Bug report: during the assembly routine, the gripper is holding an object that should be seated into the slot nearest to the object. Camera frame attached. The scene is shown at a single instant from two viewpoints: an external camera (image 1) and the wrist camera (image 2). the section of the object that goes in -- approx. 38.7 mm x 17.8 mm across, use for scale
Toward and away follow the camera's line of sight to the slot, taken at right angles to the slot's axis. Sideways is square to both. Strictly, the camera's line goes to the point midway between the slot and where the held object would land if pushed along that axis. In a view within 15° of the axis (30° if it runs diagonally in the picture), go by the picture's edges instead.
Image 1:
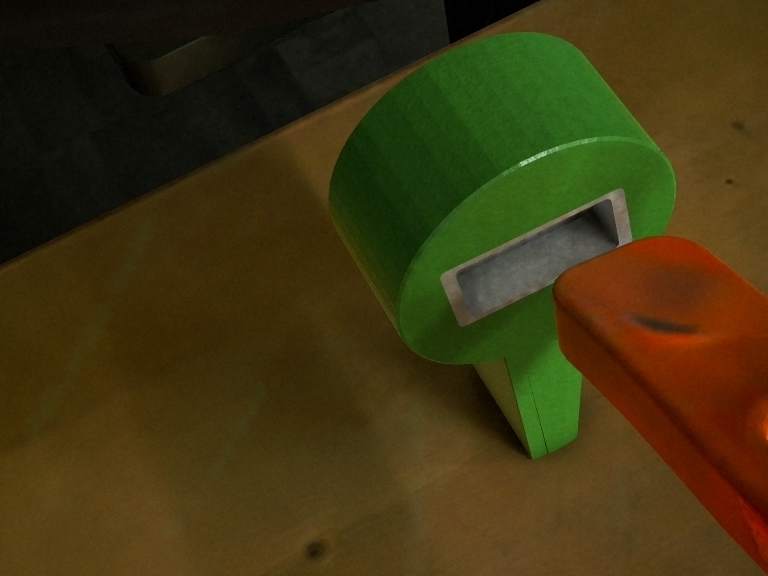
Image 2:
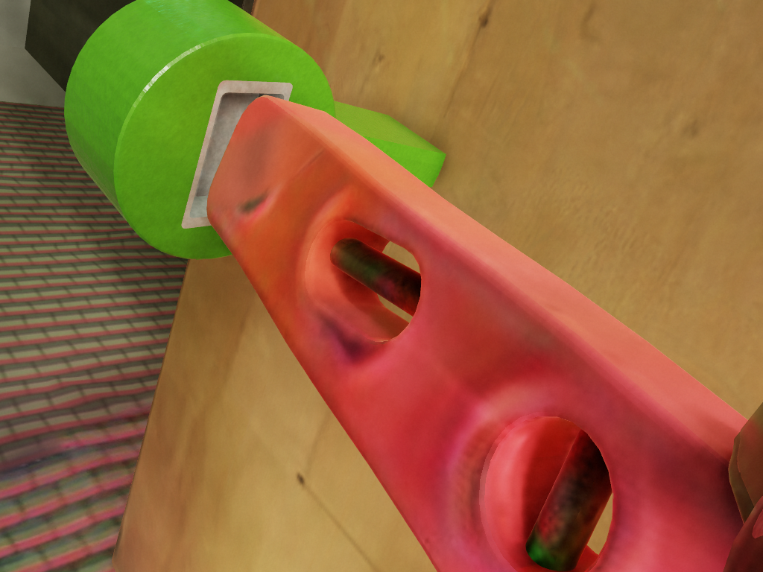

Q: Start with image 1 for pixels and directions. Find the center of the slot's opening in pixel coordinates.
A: (539, 258)

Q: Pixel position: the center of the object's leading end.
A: (607, 278)

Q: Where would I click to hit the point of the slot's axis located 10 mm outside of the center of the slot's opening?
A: (561, 290)

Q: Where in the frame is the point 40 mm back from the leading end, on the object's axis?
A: (720, 384)

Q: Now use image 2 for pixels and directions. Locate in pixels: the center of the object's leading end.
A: (255, 154)

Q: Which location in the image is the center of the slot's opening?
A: (236, 156)

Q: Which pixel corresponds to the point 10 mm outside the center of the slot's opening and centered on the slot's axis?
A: (253, 172)

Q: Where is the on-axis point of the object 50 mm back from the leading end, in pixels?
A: (332, 236)

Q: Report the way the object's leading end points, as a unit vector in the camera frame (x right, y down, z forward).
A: [-0.47, -0.49, 0.73]

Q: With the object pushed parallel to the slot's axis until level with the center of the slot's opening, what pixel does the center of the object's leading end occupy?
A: (225, 128)

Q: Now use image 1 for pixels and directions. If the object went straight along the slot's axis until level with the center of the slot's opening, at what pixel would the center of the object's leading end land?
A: (570, 227)

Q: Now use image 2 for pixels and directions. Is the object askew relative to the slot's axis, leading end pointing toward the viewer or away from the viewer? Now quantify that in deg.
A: Away, 13 degrees

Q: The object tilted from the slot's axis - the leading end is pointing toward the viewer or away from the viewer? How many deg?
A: Away, 13 degrees

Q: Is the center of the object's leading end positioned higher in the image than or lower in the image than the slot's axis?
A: Higher

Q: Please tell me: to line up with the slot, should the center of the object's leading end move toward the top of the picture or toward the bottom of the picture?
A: Down

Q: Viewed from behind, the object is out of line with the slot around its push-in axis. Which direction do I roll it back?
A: Counterclockwise

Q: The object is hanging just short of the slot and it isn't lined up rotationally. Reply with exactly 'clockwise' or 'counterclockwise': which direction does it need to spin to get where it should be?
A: counterclockwise

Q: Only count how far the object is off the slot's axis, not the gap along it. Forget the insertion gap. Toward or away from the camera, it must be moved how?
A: Away from the camera

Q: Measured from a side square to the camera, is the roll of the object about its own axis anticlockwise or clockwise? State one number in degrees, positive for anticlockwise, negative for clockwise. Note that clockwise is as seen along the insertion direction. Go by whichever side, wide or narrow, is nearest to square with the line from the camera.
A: +24

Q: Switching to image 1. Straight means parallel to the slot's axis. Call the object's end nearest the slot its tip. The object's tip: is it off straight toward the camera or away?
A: Away, by 11°.

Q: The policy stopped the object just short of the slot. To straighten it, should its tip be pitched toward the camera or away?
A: Its tip should be pitched toward the camera.
